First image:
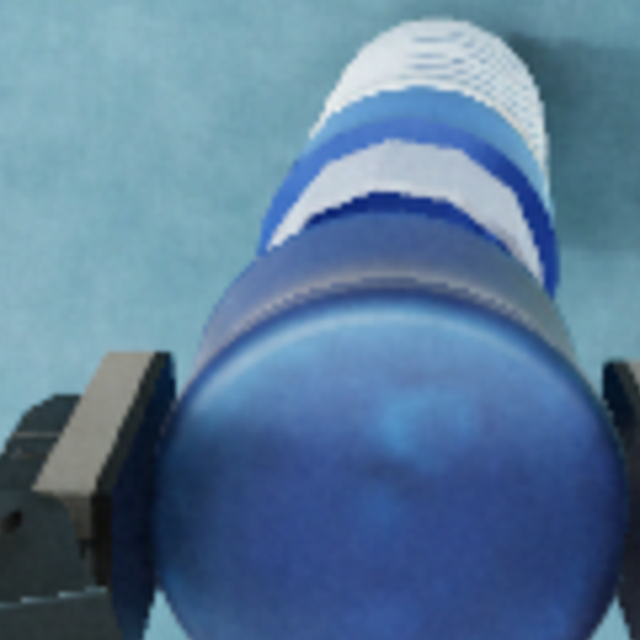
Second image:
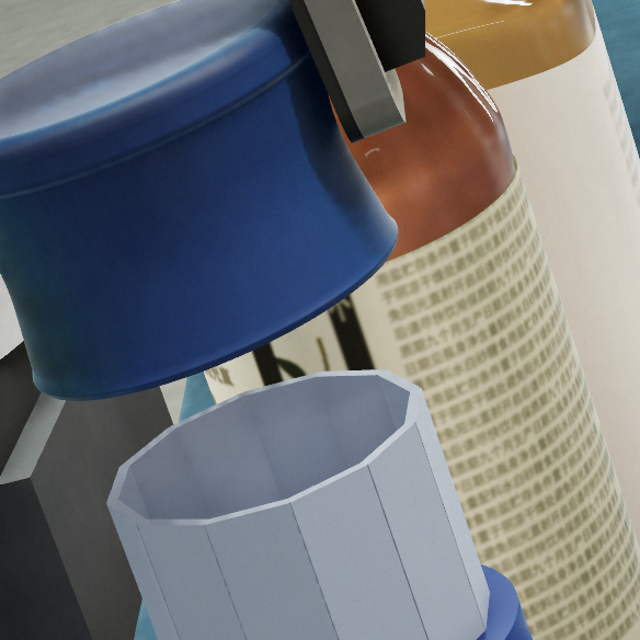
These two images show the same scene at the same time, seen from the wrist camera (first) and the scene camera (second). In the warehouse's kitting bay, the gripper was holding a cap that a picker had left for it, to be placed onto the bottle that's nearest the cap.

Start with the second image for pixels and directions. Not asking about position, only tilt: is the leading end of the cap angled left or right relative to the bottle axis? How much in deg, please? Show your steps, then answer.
Leading end at [218, 306]
30 mm back along its center line: [117, 80]
If it were straight, that would be at [136, 76]
The difference has a component of 19.2 px left
At about 8.67 px/mm, that's 19.2 / 8.67 = 2.2 mm
Its tail end leans asin(2.2 / 30) = 4° that way, so its leading end points right
=> right, 4 deg
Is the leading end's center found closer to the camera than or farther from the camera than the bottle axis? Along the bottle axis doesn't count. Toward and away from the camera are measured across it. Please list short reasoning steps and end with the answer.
The second image: leading end at [218, 306], bottle at [265, 444]
The first image: leading end at [385, 397], bottle at [394, 326]
Let g be the gap along the axis, d the offset away from the second image's camera, and s the offset to the right in the second image
s ≈ 0.3 mm
In the second image it looks 17.4 mm out along the axis: 0.93 g + 0.36 d = 17.4
In the first image it looks 8.5 mm out along the axis: 0.31 g + 0.91 d + 0.28 s = 8.5
Solving: g = 17.4 mm, d = 3.3 mm
=> farther
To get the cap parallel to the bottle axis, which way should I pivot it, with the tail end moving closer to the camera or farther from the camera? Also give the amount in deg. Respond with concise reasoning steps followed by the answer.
Leading end at [218, 306]
30 mm back along its center line: [117, 80]
If it were straight, that would be at [136, 76]
The difference has a component of 3.8 px farther from the camera
At about 2.19 px/mm, that's 3.8 / 2.19 = 1.7 mm
Its tail end leans asin(1.7 / 30) = 3° that way, so its leading end points closer to the camera
=> closer, 3 deg
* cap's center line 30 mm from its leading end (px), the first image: [388, 519]
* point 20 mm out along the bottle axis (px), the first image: [383, 378]
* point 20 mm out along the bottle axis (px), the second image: [212, 296]
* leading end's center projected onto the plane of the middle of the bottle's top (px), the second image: [264, 434]
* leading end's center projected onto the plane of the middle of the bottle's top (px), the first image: [395, 350]
